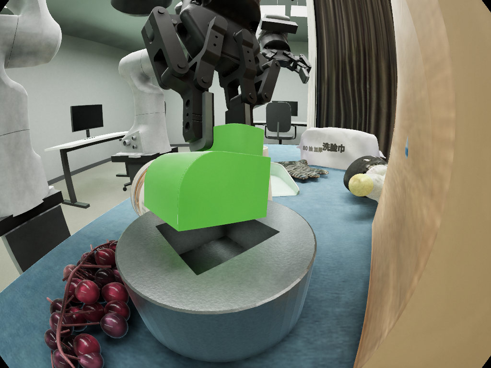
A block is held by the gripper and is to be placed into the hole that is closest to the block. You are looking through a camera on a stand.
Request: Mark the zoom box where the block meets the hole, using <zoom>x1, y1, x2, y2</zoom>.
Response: <zoom>140, 70, 410, 340</zoom>
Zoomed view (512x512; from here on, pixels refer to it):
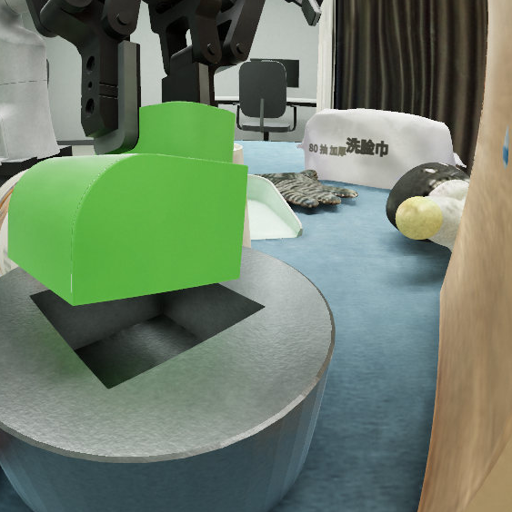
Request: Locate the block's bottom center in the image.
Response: (115, 268)
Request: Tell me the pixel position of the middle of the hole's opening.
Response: (140, 303)
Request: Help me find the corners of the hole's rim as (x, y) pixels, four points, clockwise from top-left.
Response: (28, 295), (159, 253), (265, 306), (108, 389)
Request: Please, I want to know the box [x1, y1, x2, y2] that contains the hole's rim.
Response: [28, 253, 265, 389]
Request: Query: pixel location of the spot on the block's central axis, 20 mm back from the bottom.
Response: (117, 211)
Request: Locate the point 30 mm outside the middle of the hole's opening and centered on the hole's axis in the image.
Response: (133, 224)
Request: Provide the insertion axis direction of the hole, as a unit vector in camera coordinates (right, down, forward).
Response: [0.01, 0.95, 0.32]
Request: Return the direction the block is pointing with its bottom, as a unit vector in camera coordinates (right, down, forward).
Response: [-0.07, 0.99, 0.09]
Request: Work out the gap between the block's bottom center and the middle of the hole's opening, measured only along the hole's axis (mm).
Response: 13
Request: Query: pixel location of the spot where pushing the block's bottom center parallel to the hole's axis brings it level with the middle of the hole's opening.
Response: (119, 299)
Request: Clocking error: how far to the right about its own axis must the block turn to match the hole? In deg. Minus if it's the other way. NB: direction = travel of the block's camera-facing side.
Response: -1
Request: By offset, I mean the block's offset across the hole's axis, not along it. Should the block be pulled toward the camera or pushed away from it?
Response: pulled
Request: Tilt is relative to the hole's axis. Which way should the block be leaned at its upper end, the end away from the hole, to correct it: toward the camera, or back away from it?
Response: Toward the camera
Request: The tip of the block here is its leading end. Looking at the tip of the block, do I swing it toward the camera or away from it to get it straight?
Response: Away
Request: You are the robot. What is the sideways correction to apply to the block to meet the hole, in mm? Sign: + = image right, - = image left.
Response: +7 mm
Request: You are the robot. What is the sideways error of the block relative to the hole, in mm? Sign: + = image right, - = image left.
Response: -7 mm
